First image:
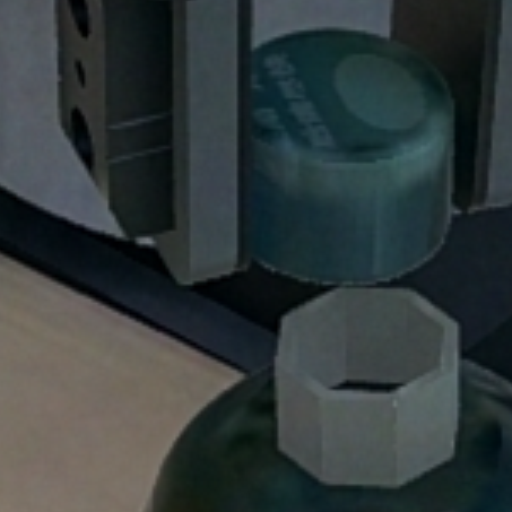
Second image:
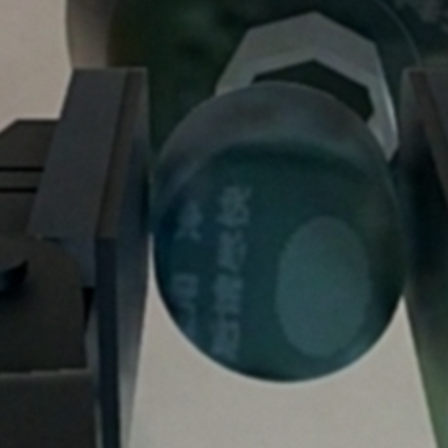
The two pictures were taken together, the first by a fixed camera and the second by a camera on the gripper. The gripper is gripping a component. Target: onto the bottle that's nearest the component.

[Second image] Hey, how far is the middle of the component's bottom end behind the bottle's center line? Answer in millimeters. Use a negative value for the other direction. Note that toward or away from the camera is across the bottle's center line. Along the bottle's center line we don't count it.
0.0
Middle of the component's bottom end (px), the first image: x=335, y=216
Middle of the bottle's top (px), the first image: x=366, y=343
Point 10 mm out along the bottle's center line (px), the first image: x=364, y=268
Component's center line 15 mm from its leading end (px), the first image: x=339, y=95
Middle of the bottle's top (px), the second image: x=304, y=133
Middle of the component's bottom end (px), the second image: x=273, y=199
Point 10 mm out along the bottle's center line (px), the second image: x=305, y=169
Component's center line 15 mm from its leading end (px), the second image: x=280, y=269
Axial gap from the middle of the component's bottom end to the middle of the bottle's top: 17.7 mm
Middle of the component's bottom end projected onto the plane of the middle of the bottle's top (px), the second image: x=275, y=133
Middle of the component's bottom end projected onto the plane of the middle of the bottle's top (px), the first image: x=339, y=351

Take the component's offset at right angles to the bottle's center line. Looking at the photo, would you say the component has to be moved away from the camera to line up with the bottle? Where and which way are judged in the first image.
Yes

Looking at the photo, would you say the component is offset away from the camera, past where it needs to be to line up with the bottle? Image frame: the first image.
No

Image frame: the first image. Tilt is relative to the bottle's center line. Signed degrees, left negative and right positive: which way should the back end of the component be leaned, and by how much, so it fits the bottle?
-3°

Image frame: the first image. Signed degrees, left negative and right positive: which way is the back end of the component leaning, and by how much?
+3°
